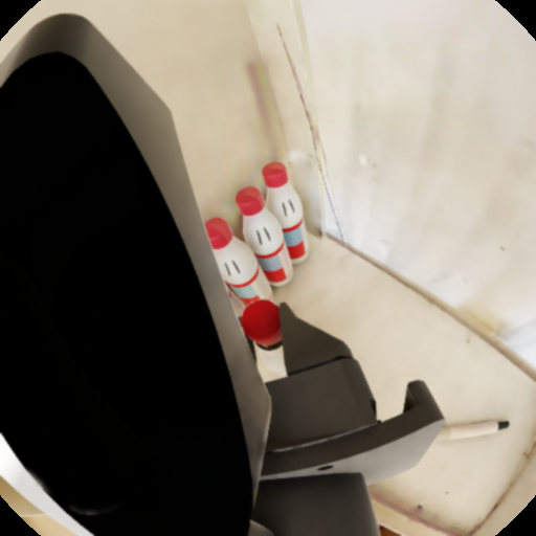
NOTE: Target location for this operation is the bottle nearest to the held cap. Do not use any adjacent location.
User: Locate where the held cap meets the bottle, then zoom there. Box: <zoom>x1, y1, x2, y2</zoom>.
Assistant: <zoom>210, 260, 320, 370</zoom>
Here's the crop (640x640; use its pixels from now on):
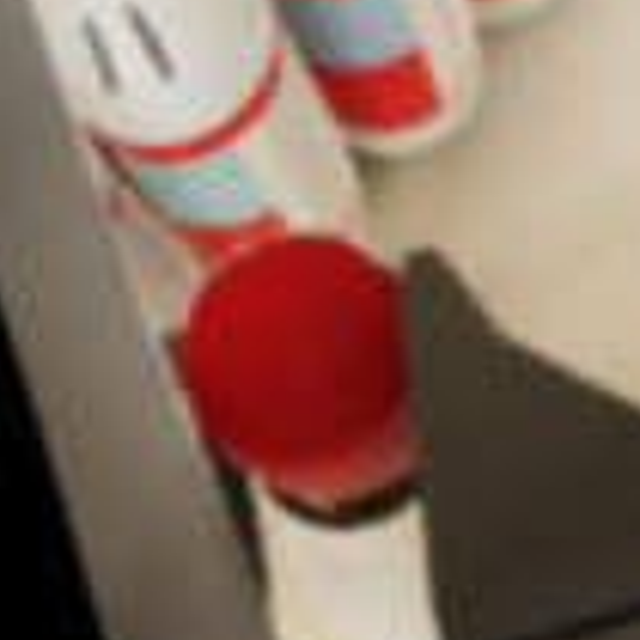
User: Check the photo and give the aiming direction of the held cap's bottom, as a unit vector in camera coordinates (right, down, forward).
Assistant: [0.28, 0.47, 0.84]
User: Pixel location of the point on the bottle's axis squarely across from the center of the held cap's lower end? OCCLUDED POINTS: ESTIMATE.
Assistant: (340, 424)
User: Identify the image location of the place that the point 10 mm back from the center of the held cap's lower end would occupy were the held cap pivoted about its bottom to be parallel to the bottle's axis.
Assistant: (308, 354)
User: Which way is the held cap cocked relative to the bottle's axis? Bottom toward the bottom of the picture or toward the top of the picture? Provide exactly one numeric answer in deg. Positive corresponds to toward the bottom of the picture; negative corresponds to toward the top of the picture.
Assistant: -0.4
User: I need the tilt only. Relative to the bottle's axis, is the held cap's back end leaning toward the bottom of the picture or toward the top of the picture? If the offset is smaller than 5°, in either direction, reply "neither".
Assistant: neither
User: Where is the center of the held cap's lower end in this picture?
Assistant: (331, 382)
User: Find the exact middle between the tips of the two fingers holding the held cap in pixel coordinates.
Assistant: (319, 333)
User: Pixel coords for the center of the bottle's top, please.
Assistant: (346, 431)
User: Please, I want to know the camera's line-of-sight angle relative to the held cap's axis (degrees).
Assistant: 22.6
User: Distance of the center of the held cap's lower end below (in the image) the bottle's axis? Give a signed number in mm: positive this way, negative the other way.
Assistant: -4.6
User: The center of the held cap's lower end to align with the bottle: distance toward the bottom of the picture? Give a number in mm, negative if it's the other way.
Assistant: 4.6
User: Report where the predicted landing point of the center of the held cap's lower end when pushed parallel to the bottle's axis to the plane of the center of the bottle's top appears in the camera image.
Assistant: (337, 390)
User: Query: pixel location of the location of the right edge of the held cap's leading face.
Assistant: (450, 372)
